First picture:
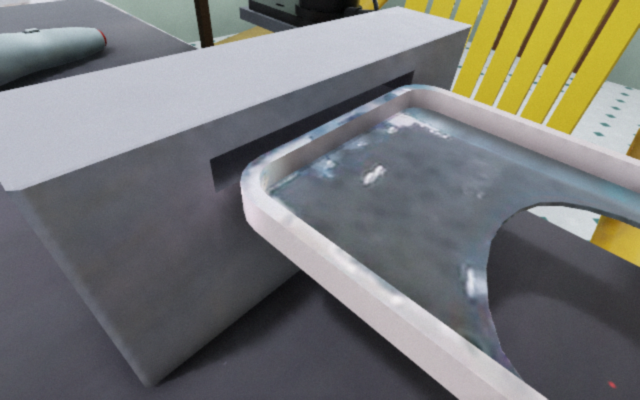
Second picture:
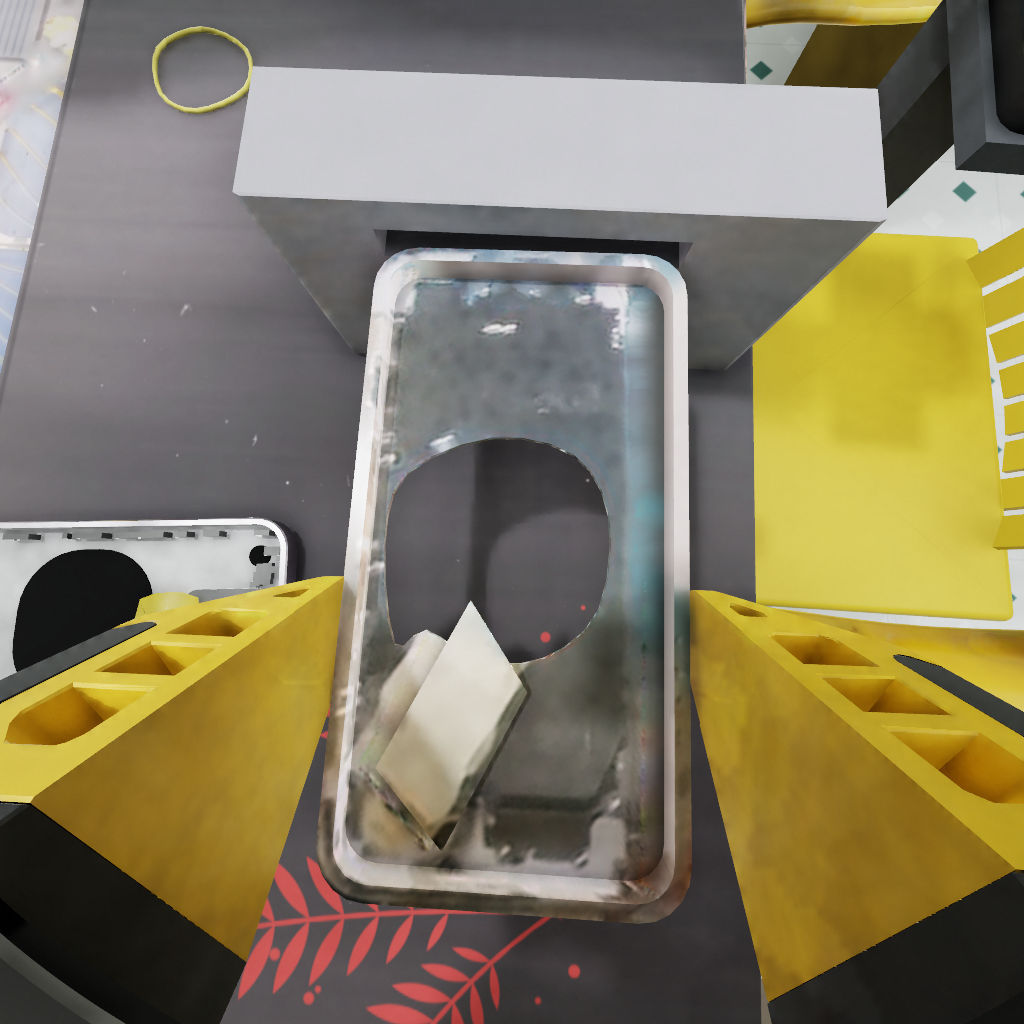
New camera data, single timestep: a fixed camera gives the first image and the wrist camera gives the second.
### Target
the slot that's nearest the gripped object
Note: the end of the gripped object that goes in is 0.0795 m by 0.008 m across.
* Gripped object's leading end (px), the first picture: (339, 128)
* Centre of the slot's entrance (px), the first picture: (336, 118)
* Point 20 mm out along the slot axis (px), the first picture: (396, 147)
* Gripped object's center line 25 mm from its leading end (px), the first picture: (416, 167)
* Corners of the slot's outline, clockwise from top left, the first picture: (209, 159), (414, 70), (408, 94), (215, 193)
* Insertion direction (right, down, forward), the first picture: [-0.73, -0.49, 0.48]
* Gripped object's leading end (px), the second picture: (530, 262)
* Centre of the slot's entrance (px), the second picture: (531, 249)
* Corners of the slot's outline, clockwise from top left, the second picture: (373, 229), (693, 242), (679, 268), (384, 255)
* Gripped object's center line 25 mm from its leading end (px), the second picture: (526, 350)
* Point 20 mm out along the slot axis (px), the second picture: (527, 320)
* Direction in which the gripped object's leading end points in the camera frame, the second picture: [0.05, -0.99, 0.13]
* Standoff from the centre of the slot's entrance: 2 mm
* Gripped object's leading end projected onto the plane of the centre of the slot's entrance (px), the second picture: (530, 256)
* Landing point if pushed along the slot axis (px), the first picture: (335, 126)
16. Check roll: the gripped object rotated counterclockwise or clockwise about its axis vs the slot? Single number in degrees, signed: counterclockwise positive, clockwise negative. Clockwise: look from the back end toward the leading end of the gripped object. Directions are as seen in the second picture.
+1
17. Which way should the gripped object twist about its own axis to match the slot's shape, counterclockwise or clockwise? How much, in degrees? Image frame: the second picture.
1° clockwise
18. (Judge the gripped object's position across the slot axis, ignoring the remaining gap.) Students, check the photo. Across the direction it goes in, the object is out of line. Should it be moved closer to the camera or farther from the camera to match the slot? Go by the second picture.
Closer
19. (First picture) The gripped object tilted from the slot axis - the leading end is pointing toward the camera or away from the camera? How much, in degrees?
0°
